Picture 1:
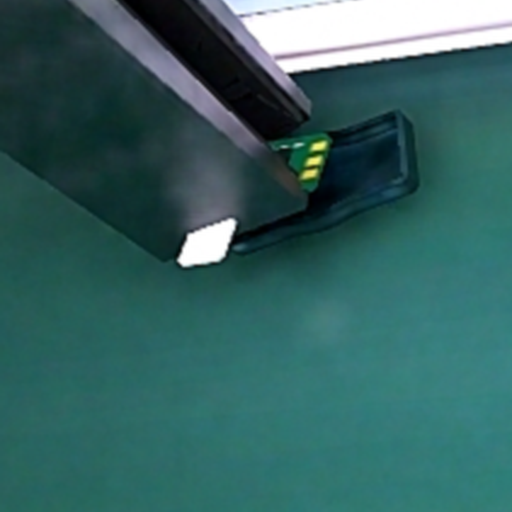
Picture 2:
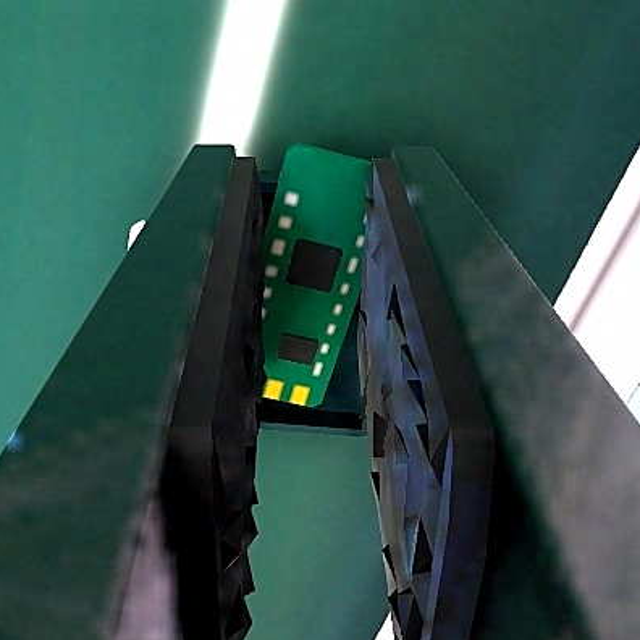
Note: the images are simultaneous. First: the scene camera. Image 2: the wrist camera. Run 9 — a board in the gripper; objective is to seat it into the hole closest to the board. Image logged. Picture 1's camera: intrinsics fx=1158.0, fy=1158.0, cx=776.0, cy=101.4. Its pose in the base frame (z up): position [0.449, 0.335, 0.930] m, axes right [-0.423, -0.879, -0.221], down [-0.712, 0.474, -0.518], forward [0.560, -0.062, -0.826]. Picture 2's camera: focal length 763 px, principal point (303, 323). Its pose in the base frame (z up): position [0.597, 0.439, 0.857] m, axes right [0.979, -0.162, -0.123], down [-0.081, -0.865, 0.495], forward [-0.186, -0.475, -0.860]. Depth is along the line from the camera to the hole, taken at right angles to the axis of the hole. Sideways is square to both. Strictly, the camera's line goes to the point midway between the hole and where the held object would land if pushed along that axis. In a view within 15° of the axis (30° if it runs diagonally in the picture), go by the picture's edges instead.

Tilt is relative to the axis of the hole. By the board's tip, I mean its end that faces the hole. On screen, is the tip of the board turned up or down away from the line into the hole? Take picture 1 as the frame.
down
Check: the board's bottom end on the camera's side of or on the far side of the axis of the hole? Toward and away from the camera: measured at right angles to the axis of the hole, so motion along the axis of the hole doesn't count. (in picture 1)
Far side
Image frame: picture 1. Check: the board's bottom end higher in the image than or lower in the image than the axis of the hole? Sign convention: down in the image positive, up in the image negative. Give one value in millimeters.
6.6
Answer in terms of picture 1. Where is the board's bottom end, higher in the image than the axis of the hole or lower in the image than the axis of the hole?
Lower
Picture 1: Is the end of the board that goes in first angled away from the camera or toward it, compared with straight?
toward
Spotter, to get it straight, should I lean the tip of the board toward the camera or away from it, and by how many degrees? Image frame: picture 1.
Away from the camera, 5.9°
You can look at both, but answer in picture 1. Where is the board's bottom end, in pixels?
(246, 176)
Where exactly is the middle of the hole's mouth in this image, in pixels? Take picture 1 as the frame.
(314, 176)
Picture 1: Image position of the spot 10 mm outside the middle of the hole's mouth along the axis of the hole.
(279, 147)
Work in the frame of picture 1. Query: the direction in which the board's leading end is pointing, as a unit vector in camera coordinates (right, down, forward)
[0.25, 0.62, 0.75]
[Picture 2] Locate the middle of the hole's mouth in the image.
(313, 320)
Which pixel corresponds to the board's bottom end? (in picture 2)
(305, 284)
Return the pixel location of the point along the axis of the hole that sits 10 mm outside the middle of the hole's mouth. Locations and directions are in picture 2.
(302, 366)
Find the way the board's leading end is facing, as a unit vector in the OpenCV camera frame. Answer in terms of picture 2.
[-0.01, -0.50, 0.86]
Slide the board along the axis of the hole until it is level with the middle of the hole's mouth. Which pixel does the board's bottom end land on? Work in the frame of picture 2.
(312, 257)
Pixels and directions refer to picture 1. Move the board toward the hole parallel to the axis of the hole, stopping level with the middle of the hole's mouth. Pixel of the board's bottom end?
(269, 194)
